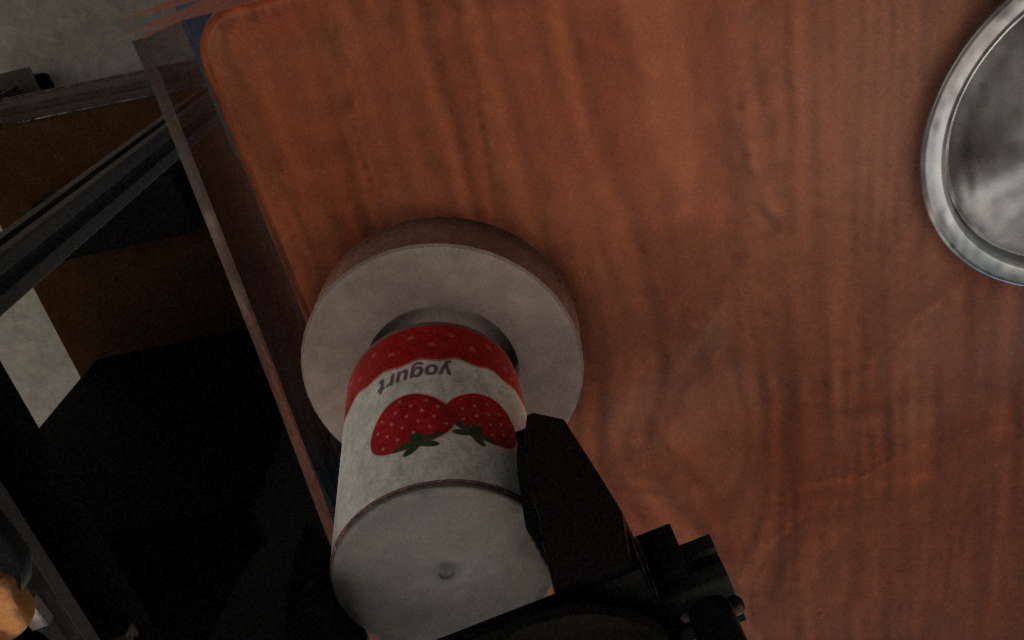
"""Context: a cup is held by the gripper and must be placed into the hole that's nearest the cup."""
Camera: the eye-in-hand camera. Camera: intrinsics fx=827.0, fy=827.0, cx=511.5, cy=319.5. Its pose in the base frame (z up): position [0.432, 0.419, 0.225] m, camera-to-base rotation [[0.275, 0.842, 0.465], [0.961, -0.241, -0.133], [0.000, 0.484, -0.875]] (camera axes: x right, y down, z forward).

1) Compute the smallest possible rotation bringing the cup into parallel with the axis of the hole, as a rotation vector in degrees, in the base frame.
[6, -3, 0]

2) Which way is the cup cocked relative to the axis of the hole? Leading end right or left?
left

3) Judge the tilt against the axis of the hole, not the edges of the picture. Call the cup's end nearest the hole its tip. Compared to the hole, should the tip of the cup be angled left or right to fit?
Right.

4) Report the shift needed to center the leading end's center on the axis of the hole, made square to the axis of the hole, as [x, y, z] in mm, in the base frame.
[11.8, -3.8, 0.0]

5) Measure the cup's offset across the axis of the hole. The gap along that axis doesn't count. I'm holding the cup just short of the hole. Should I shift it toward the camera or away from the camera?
I should shift it away from the camera.

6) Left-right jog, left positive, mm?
-1.5 mm

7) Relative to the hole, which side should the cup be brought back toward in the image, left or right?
Right

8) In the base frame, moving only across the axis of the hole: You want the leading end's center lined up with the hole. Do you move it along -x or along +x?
+x

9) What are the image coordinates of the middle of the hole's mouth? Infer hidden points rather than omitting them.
(442,373)

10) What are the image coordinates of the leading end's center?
(434,393)

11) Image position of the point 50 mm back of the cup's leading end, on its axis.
(443,535)

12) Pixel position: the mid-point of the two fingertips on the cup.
(439,511)

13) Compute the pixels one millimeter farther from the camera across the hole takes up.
2.9

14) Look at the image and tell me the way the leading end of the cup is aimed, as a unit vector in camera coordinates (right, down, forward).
[-0.12, -0.51, 0.85]

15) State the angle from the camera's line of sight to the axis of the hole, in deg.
33.0°

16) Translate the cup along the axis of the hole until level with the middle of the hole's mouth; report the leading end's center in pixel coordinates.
(442,337)

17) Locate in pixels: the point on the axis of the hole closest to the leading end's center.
(434,432)
